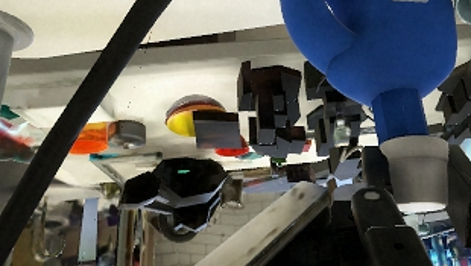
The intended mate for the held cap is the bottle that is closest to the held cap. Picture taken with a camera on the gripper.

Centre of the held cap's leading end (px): (413, 146)
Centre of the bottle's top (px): (404, 142)
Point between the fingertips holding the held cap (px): (409, 167)
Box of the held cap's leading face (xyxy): [378, 135, 448, 155]
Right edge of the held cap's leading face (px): (448, 143)
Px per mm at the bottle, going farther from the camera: 0.8
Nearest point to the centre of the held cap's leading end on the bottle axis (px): (406, 150)
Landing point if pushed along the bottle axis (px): (411, 137)
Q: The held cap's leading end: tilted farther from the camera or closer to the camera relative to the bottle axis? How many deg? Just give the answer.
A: 1° closer
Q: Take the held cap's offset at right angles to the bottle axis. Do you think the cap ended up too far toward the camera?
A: Yes
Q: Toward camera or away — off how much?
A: 3.7 mm toward the camera.
